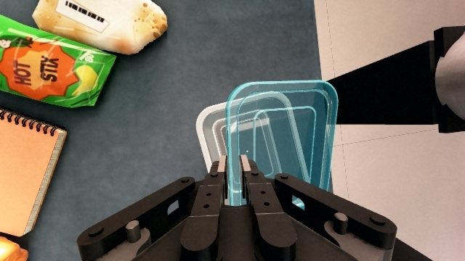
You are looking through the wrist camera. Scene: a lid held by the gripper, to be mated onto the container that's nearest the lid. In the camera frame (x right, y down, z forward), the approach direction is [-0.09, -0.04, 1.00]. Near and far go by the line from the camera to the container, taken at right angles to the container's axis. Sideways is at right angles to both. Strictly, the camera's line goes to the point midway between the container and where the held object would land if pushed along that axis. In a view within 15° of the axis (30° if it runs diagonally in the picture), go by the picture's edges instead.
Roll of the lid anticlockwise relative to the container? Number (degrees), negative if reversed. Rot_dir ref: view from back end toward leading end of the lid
-11

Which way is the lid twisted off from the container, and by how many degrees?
Clockwise, 11°

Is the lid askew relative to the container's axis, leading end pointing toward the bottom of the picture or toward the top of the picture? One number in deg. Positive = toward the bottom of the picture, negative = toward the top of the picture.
-4

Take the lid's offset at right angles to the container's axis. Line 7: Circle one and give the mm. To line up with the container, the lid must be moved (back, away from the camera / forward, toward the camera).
Forward, toward the camera, 14.1 mm

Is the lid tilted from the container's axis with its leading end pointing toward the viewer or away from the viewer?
toward
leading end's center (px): (281, 153)
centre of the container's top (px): (255, 158)
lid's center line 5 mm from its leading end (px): (284, 154)
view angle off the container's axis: 17°
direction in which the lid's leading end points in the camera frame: [-0.27, -0.23, 0.93]

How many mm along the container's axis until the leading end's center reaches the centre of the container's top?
Can't tell exactly from this far: roughly 16 to 38 mm. A closer look would help.
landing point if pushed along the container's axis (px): (274, 149)
